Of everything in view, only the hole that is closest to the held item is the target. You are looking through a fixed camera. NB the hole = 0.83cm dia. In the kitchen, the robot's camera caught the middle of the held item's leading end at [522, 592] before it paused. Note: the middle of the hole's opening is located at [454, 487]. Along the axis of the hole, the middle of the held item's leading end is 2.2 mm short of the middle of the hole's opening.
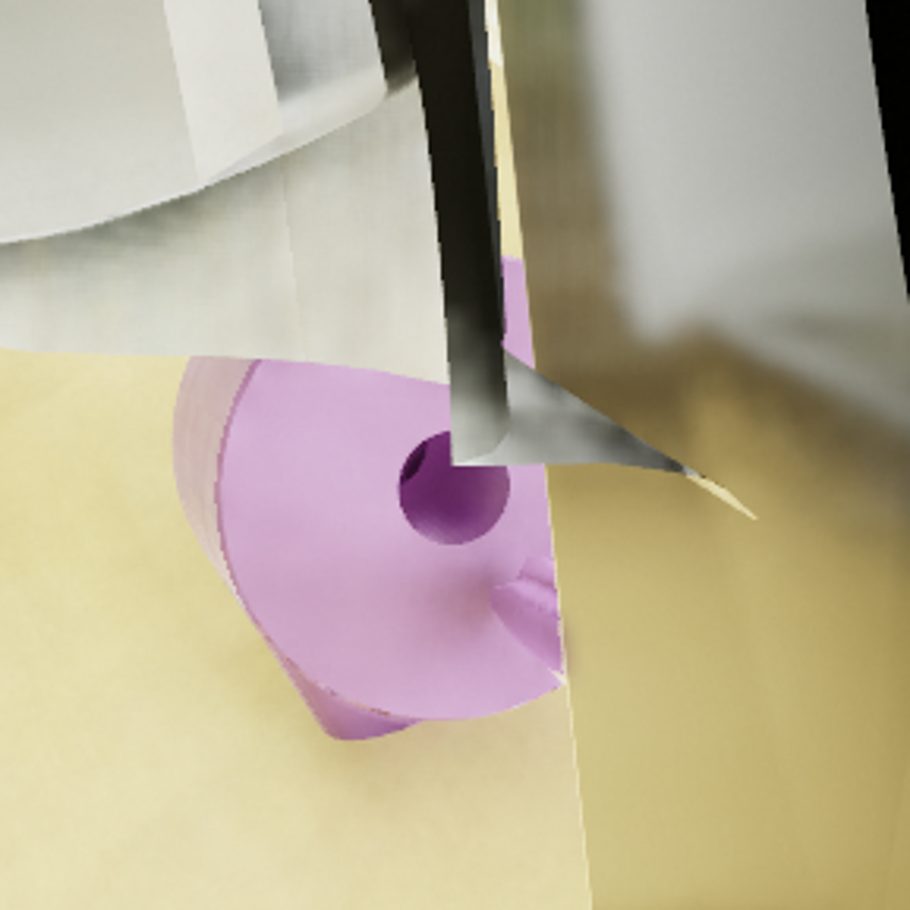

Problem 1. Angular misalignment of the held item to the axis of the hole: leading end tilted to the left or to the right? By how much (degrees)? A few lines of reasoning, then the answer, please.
Leading end at [522, 592]
10 mm back along its center line: [547, 609]
If it were straight, that would be at [563, 621]
The difference has a component of 15.3 px to the left
At about 14.4 px/mm, that's 15.3 / 14.4 = 1.1 mm
Its back end leans asin(1.1 / 10) = 6° that way, so its leading end points to the right
Answer: Right, 6°
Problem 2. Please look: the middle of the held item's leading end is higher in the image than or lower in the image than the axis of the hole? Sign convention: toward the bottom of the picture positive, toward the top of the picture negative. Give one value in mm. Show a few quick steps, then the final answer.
Leading end at [522, 592], hole at [454, 487]
Gap along the axis ≈ 2.2 mm
Pushed straight in, it lands at [514, 586]
Its miss has a component of 101.0 px toward the bottom of the picture
Scale that way ≈ 13.74 px/mm
Offset = 101.0 / 13.74 = 7.4 mm
Answer: 7.4
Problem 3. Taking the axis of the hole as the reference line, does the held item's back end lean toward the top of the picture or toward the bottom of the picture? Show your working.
Leading end at [522, 592]
10 mm back along its center line: [547, 609]
If it were straight, that would be at [563, 621]
The difference has a component of 12.2 px toward the top of the picture
At about 14.82 px/mm, that's 12.2 / 14.82 = 0.8 mm
Its back end leans asin(0.8 / 10) = 5° that way, so its leading end points toward the bottom of the picture
Answer: Up
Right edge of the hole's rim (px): [510, 485]
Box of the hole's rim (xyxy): [398, 430, 509, 545]
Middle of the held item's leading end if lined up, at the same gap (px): [461, 492]
